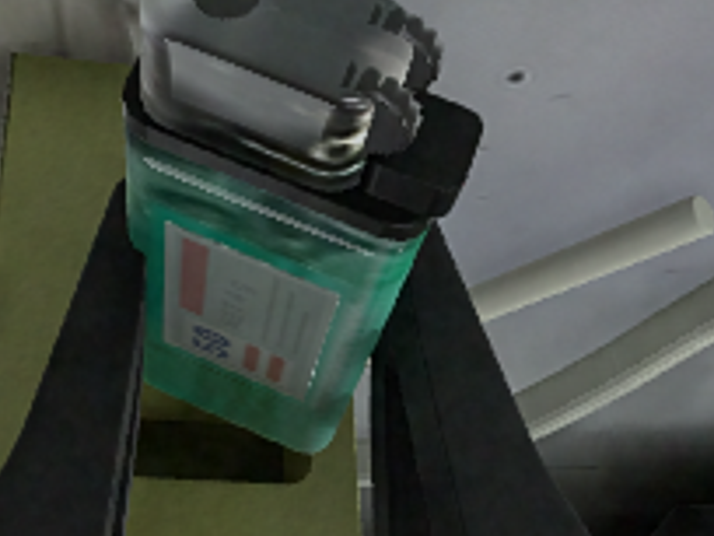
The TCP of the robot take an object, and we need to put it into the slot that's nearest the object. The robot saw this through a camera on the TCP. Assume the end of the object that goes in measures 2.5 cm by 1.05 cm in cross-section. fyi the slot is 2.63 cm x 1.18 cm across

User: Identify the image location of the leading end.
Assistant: [240, 379]

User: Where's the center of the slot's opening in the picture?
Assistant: [211, 432]

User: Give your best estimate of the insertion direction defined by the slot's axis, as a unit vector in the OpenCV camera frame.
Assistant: [-0.22, 0.56, 0.80]

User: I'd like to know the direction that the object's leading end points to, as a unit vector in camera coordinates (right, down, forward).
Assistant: [-0.07, 0.54, 0.84]

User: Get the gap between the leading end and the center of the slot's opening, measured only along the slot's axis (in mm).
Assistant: 15.1 mm

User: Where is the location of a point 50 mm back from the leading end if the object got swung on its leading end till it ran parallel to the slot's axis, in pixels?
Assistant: [363, 190]

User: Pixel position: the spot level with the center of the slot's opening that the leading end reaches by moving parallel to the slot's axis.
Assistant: [214, 418]

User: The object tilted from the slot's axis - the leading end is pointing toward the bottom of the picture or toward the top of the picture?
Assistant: up

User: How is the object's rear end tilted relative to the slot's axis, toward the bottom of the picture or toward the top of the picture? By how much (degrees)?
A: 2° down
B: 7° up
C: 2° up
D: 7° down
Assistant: A

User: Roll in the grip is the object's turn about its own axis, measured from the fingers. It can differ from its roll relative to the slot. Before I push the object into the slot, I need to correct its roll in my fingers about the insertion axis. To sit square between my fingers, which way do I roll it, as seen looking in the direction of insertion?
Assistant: Counterclockwise

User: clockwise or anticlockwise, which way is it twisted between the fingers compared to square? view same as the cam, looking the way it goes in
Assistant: clockwise

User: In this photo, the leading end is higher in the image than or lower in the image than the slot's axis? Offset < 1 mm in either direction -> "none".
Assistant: higher

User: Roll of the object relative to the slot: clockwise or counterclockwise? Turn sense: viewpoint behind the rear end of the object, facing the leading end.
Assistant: clockwise

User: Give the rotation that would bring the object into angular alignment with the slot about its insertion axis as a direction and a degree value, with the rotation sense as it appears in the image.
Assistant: anticlockwise 23 deg

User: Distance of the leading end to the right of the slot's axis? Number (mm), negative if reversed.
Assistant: +0.4

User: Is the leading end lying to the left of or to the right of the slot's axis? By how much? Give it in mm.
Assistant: right, 0.4 mm

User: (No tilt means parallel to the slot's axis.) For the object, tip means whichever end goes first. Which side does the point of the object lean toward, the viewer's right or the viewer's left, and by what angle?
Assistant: The viewer's right, 9°

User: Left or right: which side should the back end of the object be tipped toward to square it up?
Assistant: Right

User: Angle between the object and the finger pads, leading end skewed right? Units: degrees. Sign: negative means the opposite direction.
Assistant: 0
